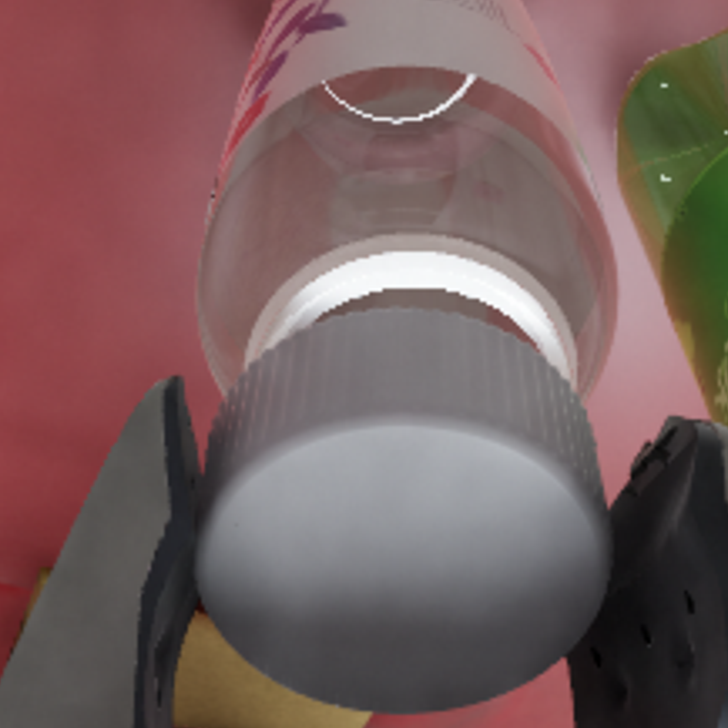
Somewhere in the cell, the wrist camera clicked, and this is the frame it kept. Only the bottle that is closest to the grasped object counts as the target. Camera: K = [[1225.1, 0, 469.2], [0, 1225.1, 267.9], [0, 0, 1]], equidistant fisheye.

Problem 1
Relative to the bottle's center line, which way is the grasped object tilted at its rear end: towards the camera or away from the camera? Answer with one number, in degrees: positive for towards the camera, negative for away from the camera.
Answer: -1

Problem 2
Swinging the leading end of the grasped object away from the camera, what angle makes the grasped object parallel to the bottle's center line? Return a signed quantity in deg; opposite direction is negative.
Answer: 1

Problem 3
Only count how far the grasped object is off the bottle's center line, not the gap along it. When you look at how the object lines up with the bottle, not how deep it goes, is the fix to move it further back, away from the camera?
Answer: Yes

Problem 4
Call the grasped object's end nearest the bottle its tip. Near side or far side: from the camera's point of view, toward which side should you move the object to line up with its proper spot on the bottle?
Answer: Far side
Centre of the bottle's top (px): (412, 413)
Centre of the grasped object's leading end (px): (401, 472)
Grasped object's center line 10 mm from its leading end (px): (402, 533)
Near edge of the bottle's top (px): (407, 265)
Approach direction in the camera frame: [-0.06, -0.46, 0.88]
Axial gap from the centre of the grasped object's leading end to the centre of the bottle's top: 21.7 mm
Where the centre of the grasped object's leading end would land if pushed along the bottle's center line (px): (398, 366)
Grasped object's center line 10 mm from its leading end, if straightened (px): (403, 531)
